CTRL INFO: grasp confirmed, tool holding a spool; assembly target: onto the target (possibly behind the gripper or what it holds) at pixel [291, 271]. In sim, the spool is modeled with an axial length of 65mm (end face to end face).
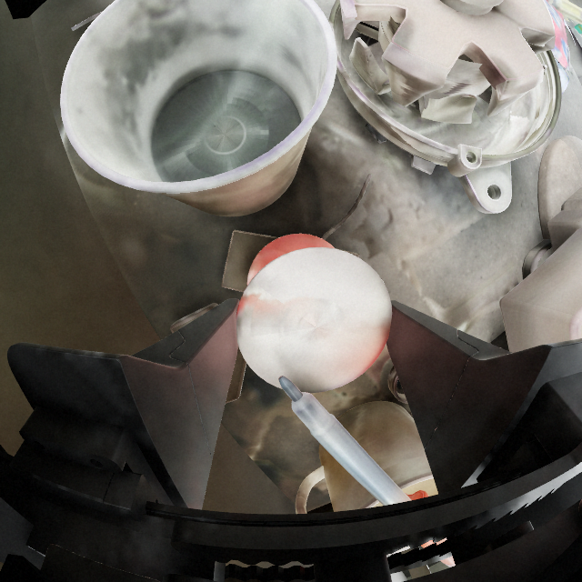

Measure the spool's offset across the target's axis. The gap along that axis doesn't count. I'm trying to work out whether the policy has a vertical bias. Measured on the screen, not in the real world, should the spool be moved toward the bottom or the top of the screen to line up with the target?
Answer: Top
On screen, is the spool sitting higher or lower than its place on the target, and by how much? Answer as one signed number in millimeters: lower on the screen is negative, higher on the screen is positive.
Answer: -6 mm
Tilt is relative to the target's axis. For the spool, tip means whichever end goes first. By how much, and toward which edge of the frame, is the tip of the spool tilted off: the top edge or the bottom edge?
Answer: 5° toward the top edge
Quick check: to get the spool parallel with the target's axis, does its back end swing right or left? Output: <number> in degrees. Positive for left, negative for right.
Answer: -1
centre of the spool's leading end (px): (297, 283)
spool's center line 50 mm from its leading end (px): (308, 313)
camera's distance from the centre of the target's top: 17.1 cm
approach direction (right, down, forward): [-0.08, -0.17, 0.98]
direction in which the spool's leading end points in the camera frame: [-0.06, -0.26, 0.96]
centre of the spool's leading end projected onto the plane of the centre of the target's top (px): (296, 281)
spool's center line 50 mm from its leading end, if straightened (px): (310, 301)
